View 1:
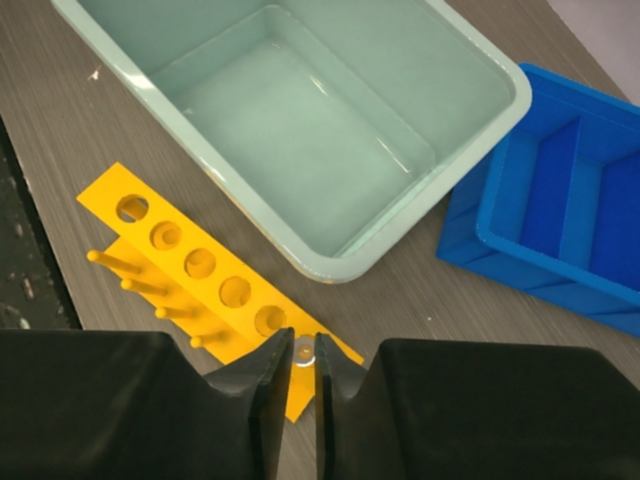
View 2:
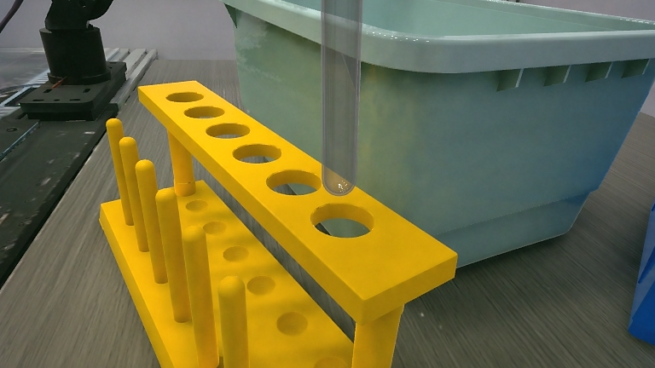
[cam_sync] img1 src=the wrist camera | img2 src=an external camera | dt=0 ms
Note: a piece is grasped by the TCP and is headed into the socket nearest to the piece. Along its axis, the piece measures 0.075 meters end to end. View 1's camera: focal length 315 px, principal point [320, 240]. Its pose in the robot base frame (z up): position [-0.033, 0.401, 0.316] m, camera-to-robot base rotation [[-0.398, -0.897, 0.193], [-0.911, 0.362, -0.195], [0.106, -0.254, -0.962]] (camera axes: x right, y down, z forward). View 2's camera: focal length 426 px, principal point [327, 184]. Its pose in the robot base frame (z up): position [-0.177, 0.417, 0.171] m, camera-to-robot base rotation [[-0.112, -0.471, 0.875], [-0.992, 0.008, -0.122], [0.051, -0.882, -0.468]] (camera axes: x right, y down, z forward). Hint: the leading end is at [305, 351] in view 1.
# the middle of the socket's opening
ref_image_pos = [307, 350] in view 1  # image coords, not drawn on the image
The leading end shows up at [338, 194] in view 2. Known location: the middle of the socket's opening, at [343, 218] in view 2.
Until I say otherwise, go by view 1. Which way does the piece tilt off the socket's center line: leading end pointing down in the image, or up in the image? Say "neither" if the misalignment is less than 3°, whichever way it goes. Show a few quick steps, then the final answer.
Leading end at [305, 351]
50 mm back along its center line: [304, 351]
If it were straight, that would be at [311, 360]
The difference has a component of 9.3 px up in the image
At about 2.14 px/mm, that's 9.3 / 2.14 = 4.3 mm
Its tail end leans asin(4.3 / 50) = 5° that way, so its leading end points down in the image
Answer: down

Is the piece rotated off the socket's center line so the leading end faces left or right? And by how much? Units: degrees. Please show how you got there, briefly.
Leading end at [305, 351]
50 mm back along its center line: [304, 351]
If it were straight, that would be at [311, 360]
The difference has a component of 7.6 px left
At about 2.02 px/mm, that's 7.6 / 2.02 = 3.8 mm
Its tail end leans asin(3.8 / 50) = 4° that way, so its leading end points right
Answer: right, 4°
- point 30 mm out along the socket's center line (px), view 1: [311, 355]
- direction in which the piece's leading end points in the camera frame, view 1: [-0.03, 0.34, 0.94]
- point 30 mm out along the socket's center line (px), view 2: [349, 137]
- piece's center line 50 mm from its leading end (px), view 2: [341, 37]
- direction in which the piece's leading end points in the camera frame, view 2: [0.00, 0.93, 0.37]
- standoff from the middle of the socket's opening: 9.0 mm
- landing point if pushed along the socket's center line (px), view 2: [337, 217]
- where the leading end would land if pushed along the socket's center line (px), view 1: [304, 350]
